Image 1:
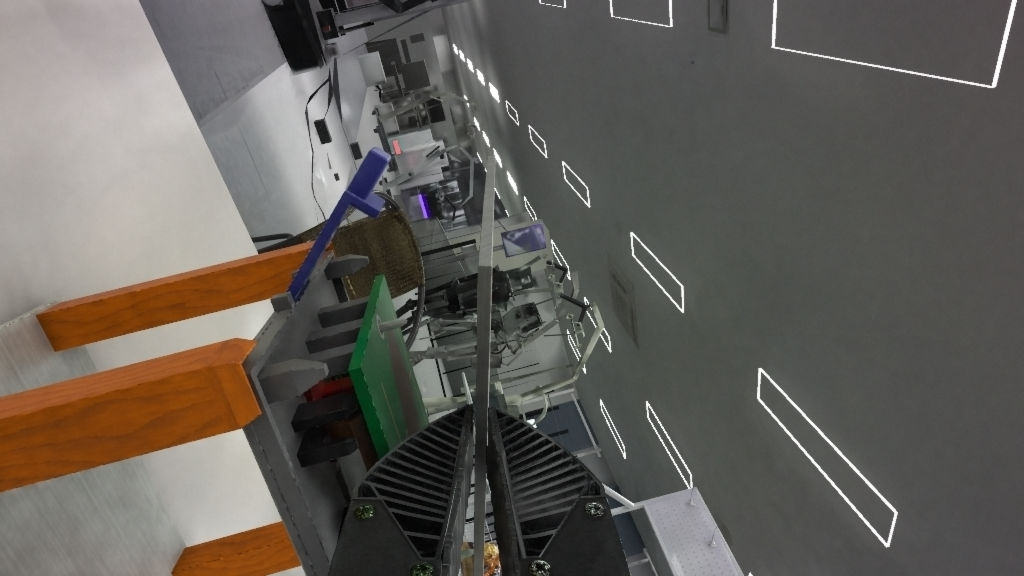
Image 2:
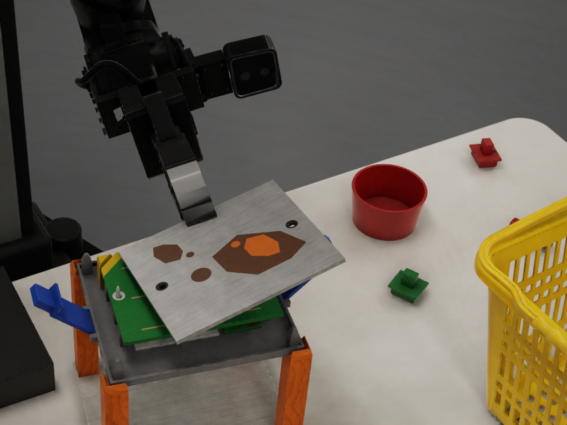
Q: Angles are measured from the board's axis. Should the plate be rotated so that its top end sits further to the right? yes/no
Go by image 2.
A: yes
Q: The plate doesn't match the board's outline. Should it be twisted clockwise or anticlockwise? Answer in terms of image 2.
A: clockwise
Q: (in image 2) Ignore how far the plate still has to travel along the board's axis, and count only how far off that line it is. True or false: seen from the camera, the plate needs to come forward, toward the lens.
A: False
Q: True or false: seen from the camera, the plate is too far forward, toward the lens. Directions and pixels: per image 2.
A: True
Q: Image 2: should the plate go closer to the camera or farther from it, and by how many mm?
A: farther from the camera, 4.5 mm
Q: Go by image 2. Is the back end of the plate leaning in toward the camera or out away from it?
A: away
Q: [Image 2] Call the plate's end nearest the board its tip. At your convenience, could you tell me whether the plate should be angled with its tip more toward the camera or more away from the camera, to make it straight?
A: Away
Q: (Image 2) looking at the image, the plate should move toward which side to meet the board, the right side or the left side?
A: the left side
